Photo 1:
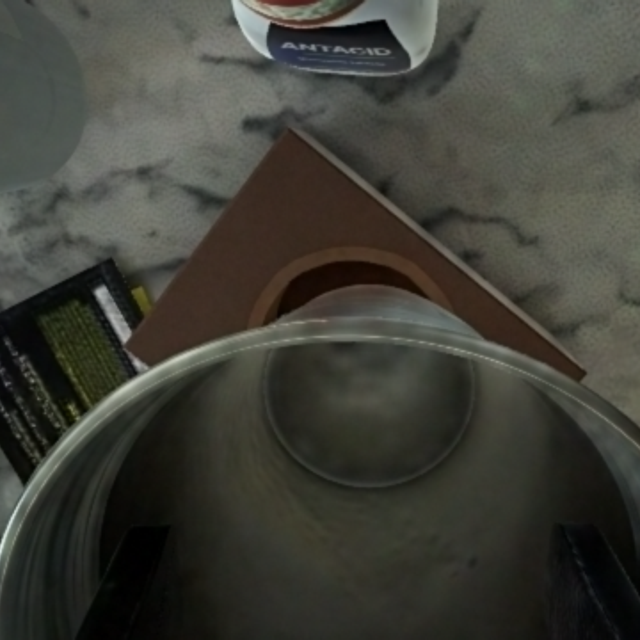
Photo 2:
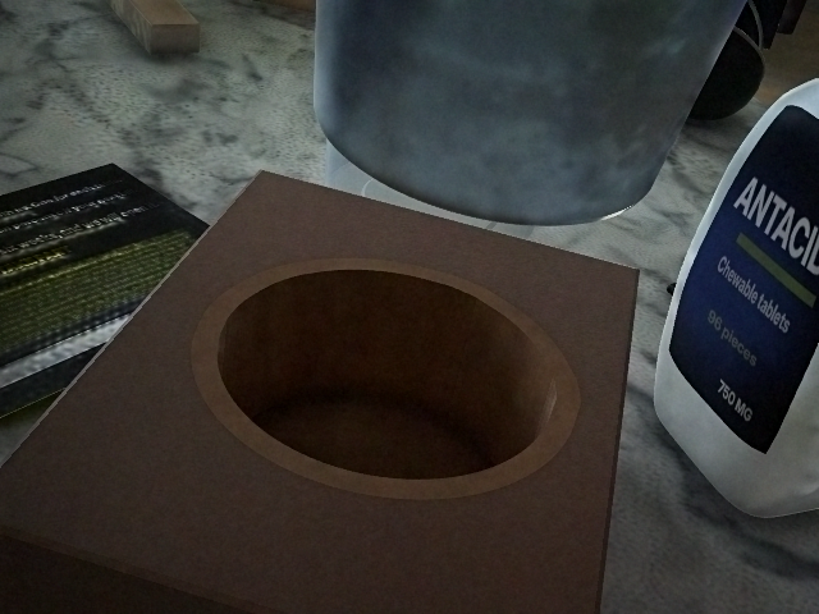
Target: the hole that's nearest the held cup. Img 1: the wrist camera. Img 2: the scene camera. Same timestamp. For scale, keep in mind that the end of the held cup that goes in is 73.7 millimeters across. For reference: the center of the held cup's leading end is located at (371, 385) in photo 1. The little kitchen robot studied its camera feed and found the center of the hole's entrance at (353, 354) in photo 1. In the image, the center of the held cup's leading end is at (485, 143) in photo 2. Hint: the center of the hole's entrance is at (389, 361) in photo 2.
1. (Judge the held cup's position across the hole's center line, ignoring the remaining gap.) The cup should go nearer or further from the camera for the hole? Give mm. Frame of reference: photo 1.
Further, 7.6 mm.

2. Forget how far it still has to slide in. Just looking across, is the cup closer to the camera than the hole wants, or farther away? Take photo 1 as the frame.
closer

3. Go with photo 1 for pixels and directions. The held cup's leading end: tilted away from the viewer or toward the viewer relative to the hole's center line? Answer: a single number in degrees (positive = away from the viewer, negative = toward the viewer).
0.4

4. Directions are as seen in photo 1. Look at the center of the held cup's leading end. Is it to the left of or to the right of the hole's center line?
Right

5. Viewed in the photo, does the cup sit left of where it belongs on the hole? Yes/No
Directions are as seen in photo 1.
No
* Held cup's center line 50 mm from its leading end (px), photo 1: (370, 454)
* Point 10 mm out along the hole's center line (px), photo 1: (351, 361)
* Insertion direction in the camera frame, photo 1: [0.03, -0.23, 0.97]
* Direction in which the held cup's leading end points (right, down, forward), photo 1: [0.00, -0.22, 0.97]
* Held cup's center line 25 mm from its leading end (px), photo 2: (517, 15)
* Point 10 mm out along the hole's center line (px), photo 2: (396, 323)
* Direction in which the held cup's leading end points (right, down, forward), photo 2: [-0.18, 0.81, 0.56]
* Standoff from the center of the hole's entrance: 56.6 mm
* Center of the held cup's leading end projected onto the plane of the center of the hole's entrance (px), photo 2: (432, 381)
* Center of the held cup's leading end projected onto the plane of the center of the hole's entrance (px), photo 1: (376, 338)
